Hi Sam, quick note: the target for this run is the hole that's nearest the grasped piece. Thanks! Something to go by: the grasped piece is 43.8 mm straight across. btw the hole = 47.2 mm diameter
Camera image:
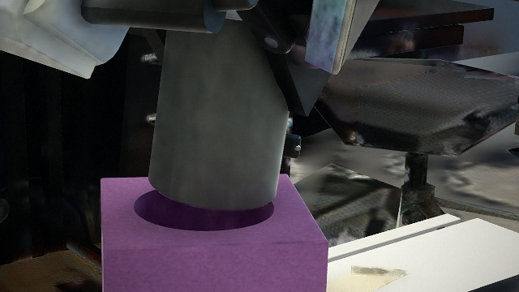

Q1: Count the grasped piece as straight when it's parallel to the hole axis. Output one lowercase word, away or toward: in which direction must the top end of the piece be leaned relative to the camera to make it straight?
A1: away
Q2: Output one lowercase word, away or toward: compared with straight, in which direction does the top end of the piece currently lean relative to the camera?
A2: toward
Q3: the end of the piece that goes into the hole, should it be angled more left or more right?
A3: right
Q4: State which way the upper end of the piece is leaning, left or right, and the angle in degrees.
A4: Right, 7 degrees
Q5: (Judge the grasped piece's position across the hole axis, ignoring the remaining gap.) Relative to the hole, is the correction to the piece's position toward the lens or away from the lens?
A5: Toward the lens
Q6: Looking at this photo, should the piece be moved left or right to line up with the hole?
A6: It should be moved left.
